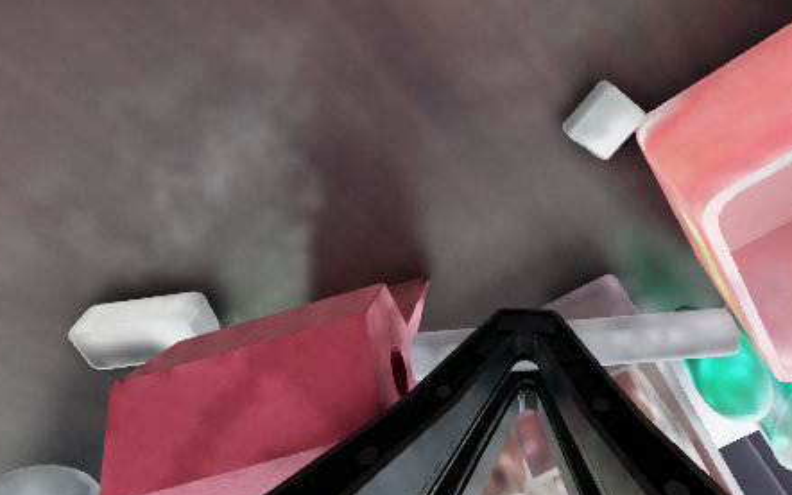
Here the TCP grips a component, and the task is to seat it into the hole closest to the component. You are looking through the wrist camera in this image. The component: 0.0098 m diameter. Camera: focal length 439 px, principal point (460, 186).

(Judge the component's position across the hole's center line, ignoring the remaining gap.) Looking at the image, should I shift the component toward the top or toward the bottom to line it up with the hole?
Shift it toward the bottom of the image.

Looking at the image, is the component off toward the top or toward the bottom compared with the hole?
It's off toward the top of the image.

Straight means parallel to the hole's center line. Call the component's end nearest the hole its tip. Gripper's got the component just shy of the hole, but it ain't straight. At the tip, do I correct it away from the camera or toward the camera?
Away

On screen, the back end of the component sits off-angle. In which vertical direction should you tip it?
Up

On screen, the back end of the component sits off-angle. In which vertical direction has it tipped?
Down

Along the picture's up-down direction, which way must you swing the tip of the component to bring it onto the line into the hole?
Downward

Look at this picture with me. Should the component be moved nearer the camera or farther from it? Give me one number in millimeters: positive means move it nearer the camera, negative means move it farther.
+3.4 mm

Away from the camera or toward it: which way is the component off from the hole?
away
